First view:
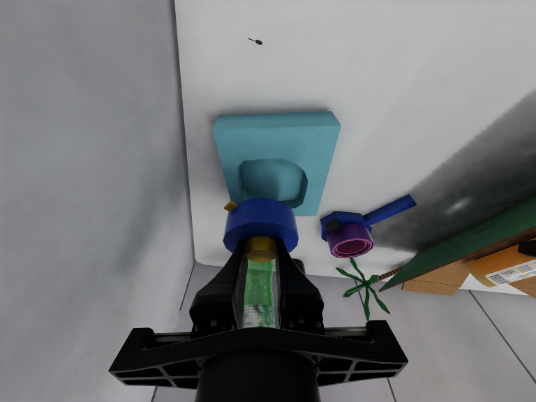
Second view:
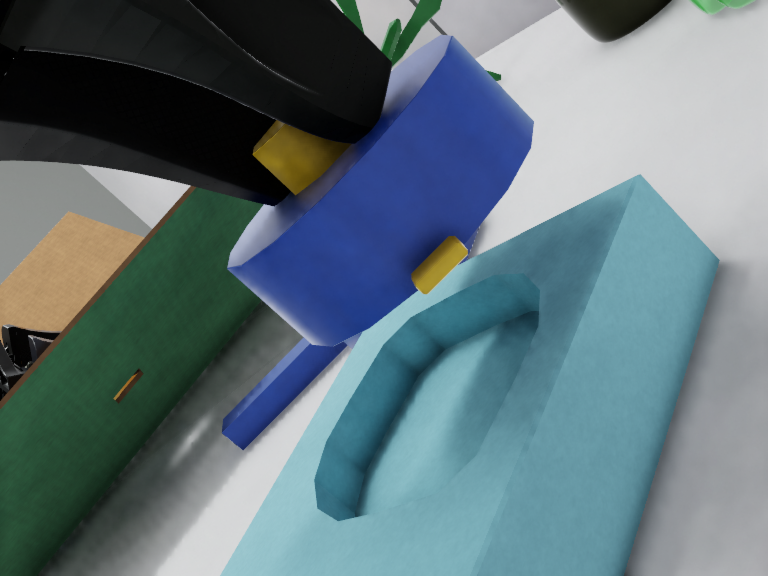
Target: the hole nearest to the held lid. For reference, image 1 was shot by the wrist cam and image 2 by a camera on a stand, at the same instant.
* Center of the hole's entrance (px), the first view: (273,187)
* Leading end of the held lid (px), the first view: (261,220)
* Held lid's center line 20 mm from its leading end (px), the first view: (261,237)
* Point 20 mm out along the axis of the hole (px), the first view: (273,201)
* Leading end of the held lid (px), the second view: (417,229)
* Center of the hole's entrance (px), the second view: (421,389)
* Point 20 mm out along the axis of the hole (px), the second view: (361,335)
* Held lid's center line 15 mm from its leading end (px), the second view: (371,185)
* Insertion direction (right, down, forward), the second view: [0.70, 0.65, 0.28]
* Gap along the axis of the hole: 26 mm
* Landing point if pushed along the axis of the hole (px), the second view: (493,303)
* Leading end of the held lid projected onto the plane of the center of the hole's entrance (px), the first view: (261,202)

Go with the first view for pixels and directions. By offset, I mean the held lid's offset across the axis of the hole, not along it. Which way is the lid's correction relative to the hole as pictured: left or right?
Right

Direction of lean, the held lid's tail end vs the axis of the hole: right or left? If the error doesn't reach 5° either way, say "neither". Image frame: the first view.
neither

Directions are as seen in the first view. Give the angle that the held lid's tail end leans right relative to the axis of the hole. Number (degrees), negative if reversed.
+1

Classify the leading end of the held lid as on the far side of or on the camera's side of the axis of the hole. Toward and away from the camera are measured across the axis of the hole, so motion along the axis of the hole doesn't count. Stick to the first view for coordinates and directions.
Far side

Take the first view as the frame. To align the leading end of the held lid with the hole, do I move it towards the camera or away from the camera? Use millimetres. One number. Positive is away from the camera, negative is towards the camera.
-24

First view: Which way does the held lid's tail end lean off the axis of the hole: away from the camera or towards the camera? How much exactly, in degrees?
1° away
